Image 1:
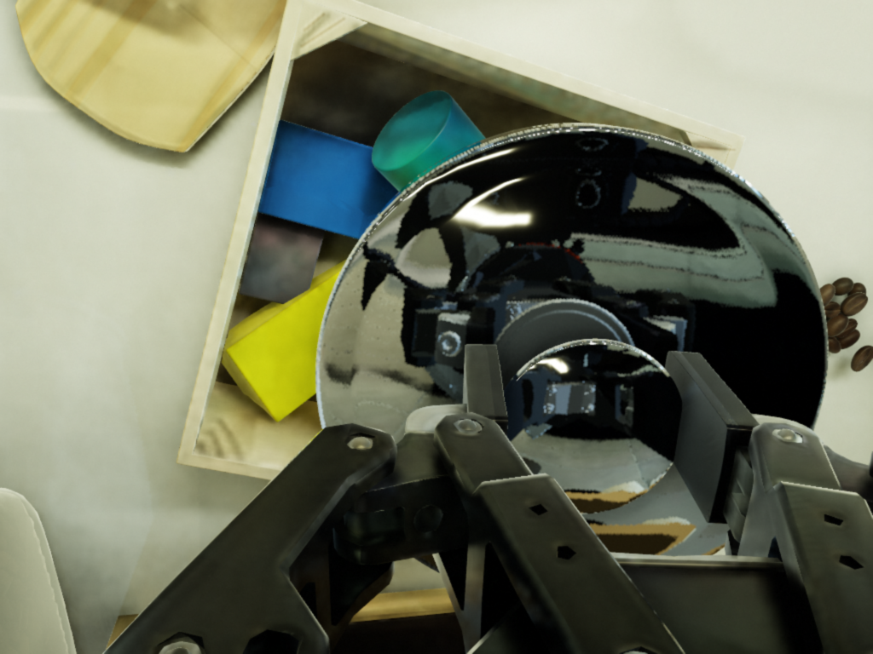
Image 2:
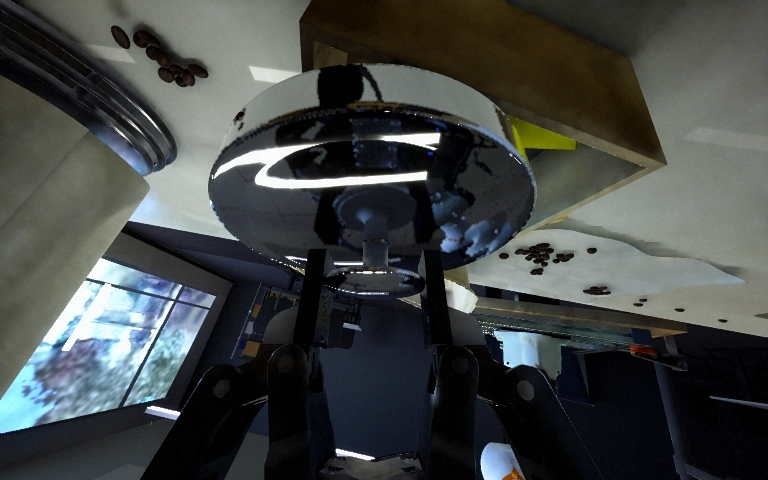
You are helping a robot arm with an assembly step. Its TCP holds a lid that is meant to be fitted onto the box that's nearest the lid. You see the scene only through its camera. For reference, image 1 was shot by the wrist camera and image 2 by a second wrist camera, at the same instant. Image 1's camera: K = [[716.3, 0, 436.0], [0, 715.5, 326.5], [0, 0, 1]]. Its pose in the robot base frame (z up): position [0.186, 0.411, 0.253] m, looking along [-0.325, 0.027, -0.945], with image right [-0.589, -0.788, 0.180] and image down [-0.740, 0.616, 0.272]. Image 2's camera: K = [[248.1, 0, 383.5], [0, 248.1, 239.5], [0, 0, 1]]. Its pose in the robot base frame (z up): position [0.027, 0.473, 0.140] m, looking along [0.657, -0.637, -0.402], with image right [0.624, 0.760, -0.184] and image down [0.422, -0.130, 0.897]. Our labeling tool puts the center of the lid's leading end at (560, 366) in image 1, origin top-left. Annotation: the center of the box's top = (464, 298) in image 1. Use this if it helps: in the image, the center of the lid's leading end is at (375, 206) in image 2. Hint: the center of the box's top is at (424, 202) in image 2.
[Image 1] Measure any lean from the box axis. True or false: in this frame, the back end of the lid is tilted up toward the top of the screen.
False
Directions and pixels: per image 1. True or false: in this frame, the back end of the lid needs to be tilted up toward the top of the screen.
True
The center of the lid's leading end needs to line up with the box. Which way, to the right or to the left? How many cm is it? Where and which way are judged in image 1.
2.31 cm left
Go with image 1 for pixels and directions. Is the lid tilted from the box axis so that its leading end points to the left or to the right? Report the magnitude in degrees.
10.9° right
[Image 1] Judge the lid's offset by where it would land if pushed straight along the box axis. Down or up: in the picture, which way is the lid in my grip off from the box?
down
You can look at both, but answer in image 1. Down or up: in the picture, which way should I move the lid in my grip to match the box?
up
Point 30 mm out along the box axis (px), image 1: (491, 327)
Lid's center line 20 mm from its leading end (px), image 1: (572, 395)
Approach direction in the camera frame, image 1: [-0.18, -0.27, 0.95]
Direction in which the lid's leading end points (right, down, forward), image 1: [0.01, -0.30, 0.95]
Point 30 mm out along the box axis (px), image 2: (417, 252)
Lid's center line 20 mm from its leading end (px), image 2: (375, 244)
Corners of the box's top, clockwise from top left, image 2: (294, 15), (669, 163), (467, 263), (309, 220)
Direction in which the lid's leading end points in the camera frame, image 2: [0.00, -0.90, 0.44]
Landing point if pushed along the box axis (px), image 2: (382, 178)
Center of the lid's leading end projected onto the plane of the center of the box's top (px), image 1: (540, 348)
